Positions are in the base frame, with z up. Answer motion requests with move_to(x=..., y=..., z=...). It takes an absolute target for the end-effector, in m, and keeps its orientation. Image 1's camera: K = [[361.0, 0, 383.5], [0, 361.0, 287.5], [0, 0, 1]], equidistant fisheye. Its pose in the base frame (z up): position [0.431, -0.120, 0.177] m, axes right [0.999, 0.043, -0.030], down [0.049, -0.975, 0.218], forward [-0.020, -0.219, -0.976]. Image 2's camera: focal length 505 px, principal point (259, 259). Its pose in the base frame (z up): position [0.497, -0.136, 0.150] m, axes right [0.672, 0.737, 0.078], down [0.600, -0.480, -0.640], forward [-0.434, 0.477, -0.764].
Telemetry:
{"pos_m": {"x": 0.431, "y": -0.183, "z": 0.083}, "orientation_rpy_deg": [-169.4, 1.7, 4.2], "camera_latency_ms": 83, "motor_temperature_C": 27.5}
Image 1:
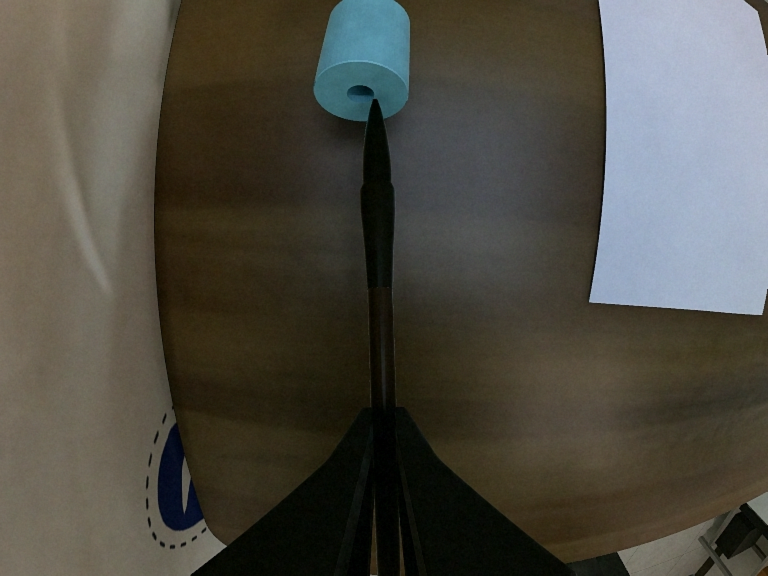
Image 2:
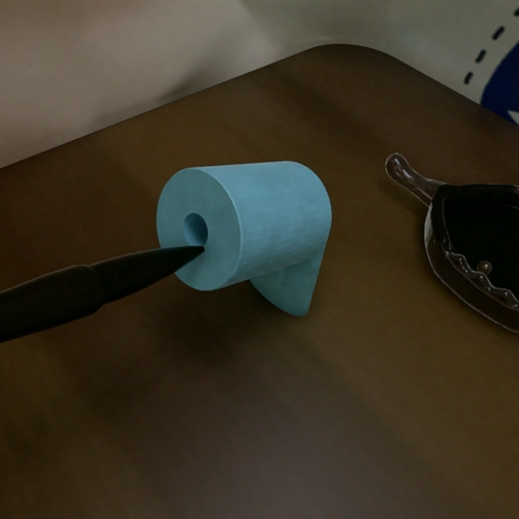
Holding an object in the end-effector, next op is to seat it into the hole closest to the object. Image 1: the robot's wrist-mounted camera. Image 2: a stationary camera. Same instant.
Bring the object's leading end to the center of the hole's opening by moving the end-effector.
move_to(x=0.426, y=-0.182, z=0.085)
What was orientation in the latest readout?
[-169.4, 1.7, 4.2]
